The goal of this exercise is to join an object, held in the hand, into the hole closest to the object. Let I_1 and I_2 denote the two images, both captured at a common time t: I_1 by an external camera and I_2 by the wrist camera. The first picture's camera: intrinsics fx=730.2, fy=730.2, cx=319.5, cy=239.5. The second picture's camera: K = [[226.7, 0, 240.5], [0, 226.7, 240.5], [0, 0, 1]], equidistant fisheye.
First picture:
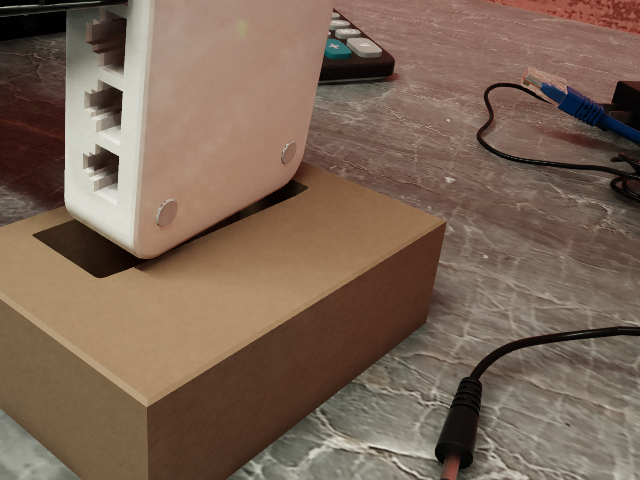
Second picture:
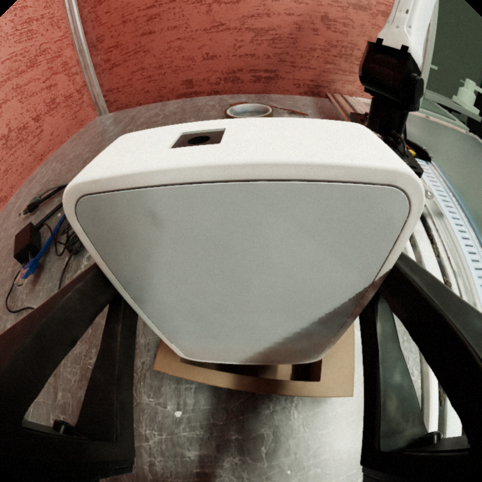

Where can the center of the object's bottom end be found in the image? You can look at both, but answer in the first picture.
[194, 202]
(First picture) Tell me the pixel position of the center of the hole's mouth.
[185, 209]
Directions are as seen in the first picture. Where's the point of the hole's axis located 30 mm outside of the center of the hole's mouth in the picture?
[186, 101]
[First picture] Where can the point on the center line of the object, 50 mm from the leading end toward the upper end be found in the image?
[217, 16]
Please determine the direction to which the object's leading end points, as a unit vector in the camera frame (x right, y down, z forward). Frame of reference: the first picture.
[-0.19, 0.83, 0.53]
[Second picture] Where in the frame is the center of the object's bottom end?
[250, 344]
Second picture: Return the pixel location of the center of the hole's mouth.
[252, 350]
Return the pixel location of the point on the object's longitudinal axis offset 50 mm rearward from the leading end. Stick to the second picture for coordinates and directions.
[246, 296]
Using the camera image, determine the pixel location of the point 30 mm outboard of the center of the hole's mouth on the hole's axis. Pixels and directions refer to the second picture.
[250, 337]
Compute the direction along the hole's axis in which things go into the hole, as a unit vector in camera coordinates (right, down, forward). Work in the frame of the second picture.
[0.07, 0.62, 0.78]
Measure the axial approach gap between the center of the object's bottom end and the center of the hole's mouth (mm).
3 mm
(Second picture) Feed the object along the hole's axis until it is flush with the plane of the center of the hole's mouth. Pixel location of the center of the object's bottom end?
[250, 345]
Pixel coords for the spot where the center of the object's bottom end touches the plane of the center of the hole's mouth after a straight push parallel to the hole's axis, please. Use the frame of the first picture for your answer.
[194, 211]
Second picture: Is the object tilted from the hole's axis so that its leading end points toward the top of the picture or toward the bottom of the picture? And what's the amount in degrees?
Down, 6 degrees
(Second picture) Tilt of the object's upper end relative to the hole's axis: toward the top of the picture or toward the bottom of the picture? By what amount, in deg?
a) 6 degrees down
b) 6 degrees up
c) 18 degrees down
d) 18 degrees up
b
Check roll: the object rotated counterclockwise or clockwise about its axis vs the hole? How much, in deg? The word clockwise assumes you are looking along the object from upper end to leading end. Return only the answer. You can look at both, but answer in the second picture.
Counterclockwise, 7 degrees
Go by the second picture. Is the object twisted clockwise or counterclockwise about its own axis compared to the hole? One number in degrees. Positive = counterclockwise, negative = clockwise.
7
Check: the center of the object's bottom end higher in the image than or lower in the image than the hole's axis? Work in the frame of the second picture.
Higher
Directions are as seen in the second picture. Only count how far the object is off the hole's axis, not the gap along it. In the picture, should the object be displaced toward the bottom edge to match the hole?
Yes
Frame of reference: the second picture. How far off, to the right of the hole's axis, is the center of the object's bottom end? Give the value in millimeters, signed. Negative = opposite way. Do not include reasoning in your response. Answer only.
-1
